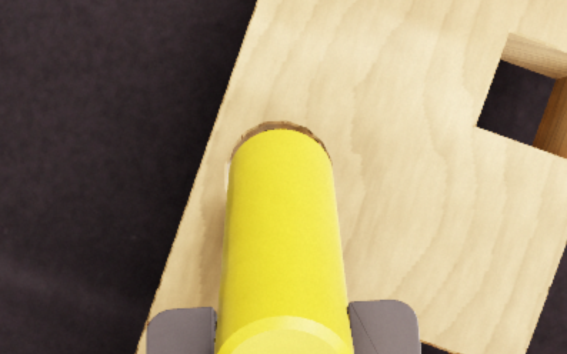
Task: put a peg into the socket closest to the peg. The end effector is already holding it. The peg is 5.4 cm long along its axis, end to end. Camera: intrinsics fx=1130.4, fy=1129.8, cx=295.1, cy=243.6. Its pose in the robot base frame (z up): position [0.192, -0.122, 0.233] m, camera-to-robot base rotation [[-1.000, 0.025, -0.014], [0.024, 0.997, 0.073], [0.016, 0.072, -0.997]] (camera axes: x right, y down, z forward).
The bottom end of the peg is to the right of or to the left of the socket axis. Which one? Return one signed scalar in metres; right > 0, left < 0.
0.0003

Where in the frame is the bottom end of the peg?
[280, 175]

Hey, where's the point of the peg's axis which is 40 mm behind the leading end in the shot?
[283, 314]

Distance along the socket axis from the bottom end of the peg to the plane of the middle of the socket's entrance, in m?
Unclear from nearly end-on: about 0.0000 to 0.0190 m. A look from the side would settle it.

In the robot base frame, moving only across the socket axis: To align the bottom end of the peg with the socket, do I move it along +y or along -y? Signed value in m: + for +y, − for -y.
0.0001

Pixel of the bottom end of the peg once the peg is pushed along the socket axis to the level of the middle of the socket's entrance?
[280, 174]

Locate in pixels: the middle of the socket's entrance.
[278, 175]

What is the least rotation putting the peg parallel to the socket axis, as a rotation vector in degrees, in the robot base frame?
[24, 0, 0]

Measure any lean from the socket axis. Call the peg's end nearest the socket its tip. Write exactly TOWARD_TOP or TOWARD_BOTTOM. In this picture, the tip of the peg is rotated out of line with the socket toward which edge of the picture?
TOWARD_TOP

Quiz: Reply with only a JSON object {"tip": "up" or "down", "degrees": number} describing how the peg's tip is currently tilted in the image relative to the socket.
{"tip": "up", "degrees": 24}

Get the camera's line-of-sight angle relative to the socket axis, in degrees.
1°

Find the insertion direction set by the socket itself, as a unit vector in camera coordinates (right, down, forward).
[-0.02, -0.07, 1.00]

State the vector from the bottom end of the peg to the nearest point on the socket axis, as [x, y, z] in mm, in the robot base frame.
[0.3, 0.1, 0.0]

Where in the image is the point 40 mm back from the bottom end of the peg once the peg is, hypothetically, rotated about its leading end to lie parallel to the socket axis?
[281, 179]

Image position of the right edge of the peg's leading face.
[332, 175]
